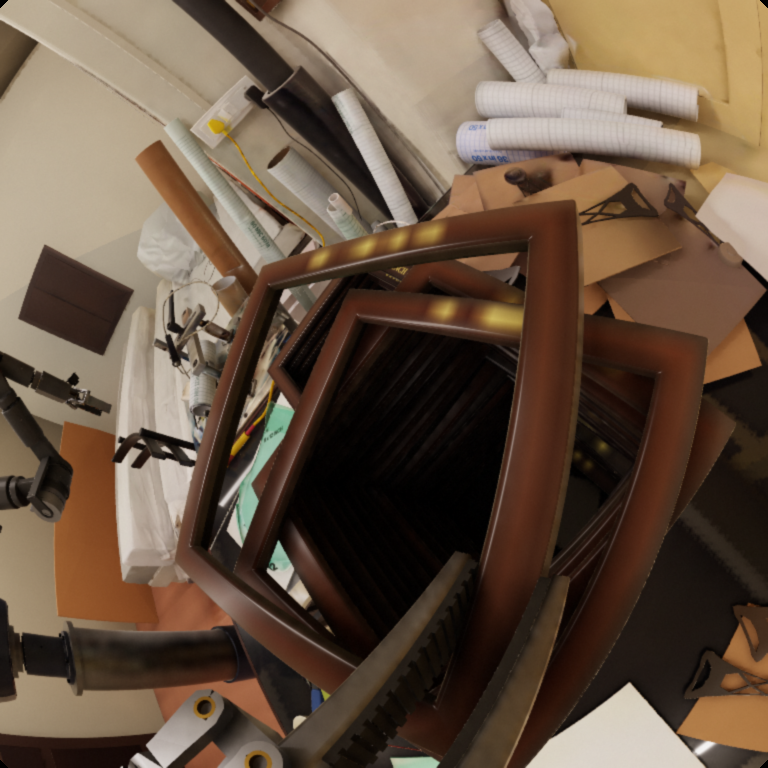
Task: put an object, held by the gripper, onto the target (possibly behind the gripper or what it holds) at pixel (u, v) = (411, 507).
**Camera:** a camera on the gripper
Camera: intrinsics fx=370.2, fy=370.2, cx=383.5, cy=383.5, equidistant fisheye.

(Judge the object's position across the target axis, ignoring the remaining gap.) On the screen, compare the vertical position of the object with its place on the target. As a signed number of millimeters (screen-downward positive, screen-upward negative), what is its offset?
-19 mm
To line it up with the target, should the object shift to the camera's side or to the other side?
the camera's side
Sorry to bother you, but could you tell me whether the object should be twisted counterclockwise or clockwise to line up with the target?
Clockwise
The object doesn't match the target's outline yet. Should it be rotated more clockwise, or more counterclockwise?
It should be rotated more clockwise.
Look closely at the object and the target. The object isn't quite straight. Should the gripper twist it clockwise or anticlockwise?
clockwise
